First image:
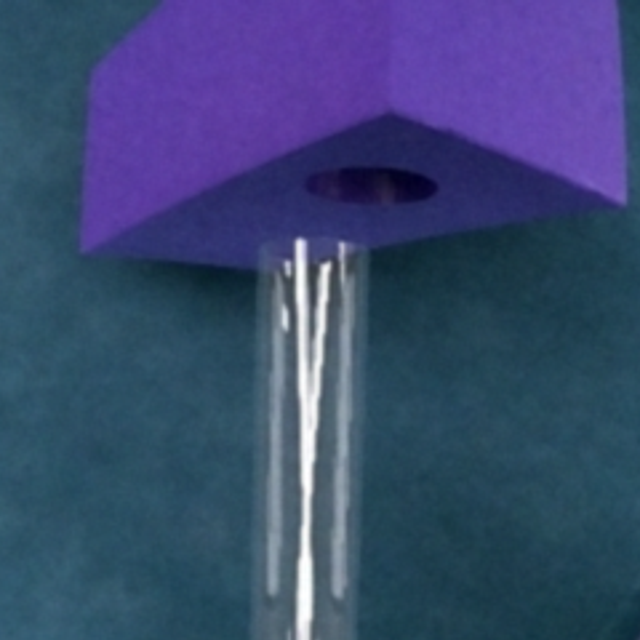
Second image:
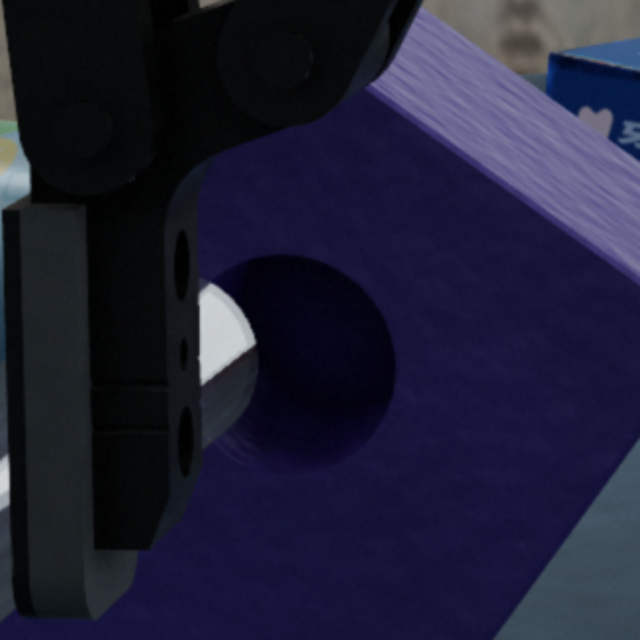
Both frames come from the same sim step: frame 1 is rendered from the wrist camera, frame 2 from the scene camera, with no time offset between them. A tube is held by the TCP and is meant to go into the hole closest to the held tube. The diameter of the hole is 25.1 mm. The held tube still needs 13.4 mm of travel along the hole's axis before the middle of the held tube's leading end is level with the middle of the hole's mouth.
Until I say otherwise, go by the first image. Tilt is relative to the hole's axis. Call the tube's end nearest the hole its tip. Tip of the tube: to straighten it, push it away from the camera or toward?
Toward
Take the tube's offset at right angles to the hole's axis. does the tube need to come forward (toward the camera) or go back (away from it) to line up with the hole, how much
back, 3 mm
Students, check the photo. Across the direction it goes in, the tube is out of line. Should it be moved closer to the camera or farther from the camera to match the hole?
Farther
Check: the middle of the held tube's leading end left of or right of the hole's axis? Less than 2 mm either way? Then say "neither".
left
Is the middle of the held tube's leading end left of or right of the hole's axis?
left
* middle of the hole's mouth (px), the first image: (370, 187)
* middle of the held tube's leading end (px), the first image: (314, 249)
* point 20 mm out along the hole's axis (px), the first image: (368, 289)
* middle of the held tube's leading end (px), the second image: (170, 359)
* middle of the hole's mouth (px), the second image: (285, 365)
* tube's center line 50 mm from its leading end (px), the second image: (63, 438)
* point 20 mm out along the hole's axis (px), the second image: (250, 399)
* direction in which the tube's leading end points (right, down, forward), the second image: [0.20, -0.13, 0.97]
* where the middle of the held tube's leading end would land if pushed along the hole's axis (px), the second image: (195, 337)
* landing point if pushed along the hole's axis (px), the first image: (315, 180)
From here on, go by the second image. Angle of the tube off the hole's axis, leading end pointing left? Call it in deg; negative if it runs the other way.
-0.3
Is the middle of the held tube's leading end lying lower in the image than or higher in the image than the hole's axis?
higher
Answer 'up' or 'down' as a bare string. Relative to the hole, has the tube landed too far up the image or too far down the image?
up
